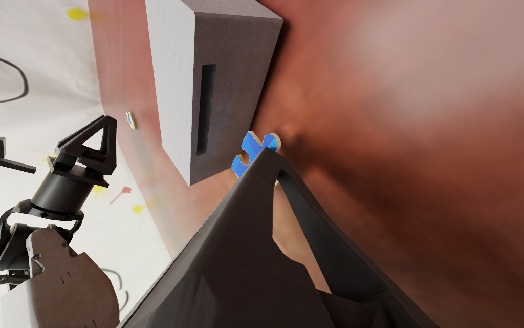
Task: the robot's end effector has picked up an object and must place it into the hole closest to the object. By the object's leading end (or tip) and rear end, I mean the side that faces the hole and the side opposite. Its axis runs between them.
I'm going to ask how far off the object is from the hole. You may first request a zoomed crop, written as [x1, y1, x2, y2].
[150, 10, 360, 220]
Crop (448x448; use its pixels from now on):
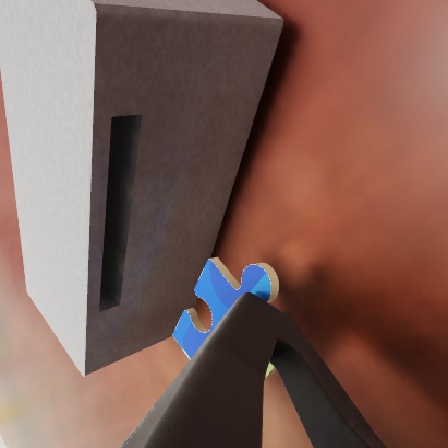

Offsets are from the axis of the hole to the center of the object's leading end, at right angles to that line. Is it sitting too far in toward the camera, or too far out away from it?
Too far out away from it

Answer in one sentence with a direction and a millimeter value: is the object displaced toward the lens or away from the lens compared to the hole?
It is displaced 21 mm away from the lens.

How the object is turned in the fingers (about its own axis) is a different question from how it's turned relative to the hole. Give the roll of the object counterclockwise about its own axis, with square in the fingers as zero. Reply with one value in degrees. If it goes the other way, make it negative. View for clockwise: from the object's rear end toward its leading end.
15

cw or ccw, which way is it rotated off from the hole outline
cw

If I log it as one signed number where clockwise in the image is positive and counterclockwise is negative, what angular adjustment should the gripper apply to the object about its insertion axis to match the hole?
-7°

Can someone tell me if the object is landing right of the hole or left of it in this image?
It's landing right of it.

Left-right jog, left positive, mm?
3 mm

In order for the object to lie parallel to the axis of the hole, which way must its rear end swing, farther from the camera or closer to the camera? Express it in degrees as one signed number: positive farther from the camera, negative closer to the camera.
0

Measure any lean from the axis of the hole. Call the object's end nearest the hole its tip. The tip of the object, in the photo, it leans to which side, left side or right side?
right

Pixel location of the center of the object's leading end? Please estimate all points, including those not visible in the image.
[192, 298]

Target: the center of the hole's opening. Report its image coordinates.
[116, 231]

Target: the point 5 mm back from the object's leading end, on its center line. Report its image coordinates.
[203, 312]

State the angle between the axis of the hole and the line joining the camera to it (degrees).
50

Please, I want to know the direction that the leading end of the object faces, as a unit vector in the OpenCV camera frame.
[-0.58, -0.74, 0.35]

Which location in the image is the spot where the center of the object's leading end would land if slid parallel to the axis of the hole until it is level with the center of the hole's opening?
[162, 262]

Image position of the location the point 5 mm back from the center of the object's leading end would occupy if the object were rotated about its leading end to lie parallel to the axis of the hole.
[204, 311]

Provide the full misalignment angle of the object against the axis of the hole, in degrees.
3
